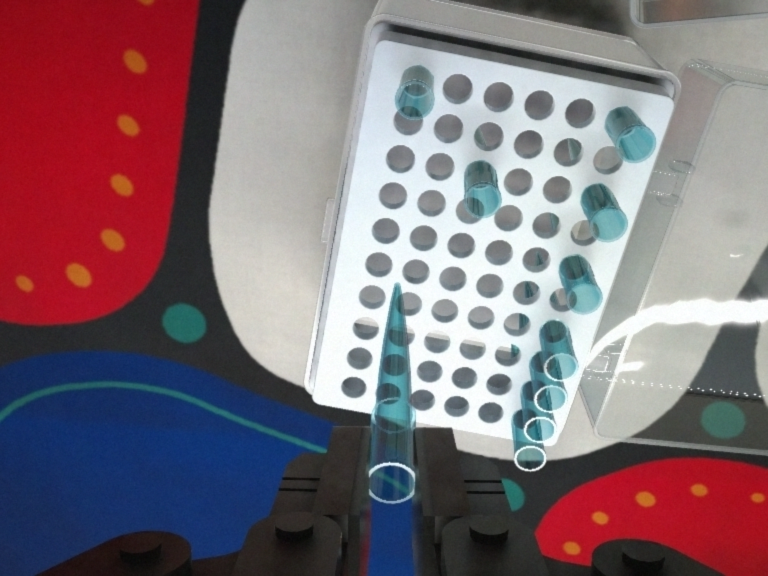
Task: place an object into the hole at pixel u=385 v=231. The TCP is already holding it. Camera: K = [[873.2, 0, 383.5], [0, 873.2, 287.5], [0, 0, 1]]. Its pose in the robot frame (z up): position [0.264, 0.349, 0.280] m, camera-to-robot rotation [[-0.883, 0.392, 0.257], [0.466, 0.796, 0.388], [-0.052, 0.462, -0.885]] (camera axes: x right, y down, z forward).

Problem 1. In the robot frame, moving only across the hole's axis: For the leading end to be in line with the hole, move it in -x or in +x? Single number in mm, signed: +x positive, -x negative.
4
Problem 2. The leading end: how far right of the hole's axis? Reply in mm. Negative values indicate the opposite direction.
4
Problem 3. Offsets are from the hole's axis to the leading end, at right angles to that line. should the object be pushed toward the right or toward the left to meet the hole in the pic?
toward the left
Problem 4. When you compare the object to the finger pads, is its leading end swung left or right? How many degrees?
Right, 1°
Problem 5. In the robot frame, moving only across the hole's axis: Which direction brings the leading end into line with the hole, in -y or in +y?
-y
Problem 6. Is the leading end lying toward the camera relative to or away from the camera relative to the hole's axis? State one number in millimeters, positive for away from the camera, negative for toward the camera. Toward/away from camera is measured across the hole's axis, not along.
-1
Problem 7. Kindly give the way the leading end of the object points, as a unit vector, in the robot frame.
[0.01, -0.02, -1.00]
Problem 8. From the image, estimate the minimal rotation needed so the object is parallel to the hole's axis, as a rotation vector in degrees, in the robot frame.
[1, 1, 0]
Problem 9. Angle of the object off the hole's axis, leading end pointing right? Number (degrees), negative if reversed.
-1
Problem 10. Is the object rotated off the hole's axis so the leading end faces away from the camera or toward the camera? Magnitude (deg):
Toward, 1°
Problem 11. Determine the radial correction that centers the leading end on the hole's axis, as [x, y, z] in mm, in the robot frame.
[4.0, -1.9, 0.0]
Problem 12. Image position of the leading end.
(397,285)
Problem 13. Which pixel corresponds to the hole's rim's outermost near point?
(387,218)
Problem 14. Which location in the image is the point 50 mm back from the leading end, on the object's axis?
(393,408)
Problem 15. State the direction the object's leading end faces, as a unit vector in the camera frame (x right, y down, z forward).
[0.03, -0.47, 0.88]
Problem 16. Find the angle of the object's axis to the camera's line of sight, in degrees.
28°
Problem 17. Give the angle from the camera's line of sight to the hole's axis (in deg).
24°
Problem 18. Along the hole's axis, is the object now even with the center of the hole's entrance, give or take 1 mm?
No
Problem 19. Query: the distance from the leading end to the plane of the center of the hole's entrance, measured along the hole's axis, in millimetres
32 mm
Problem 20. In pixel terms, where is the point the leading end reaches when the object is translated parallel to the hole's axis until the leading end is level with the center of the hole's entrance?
(402,230)
